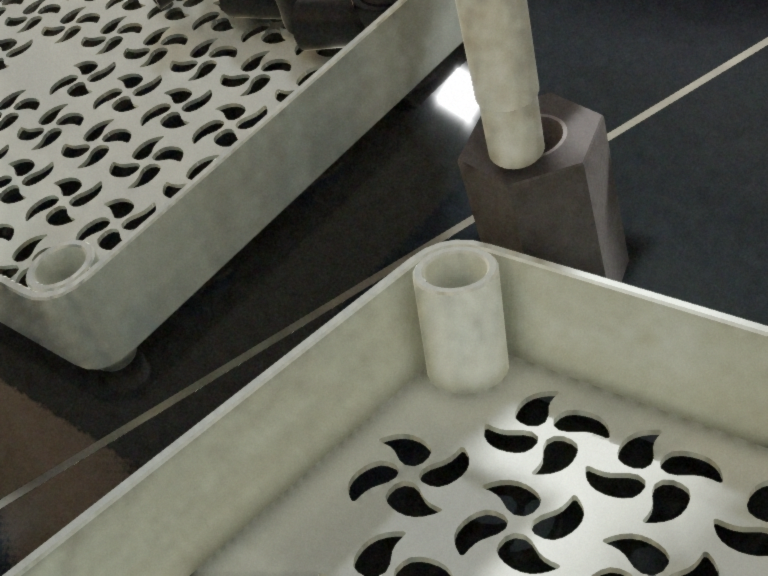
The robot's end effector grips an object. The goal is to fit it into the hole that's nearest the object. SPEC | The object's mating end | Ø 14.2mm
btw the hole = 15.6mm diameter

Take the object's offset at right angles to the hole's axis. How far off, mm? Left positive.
3.6 mm
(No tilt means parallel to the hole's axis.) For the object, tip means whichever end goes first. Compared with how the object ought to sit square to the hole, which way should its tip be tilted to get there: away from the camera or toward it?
Toward it
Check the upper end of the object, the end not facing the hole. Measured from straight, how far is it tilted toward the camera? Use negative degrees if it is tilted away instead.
2°
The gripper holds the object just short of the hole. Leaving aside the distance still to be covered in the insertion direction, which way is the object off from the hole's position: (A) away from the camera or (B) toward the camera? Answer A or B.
B
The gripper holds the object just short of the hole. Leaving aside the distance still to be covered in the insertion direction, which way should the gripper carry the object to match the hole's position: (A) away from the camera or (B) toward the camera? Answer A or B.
A
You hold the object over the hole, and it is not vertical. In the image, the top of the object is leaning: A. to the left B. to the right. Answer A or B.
B
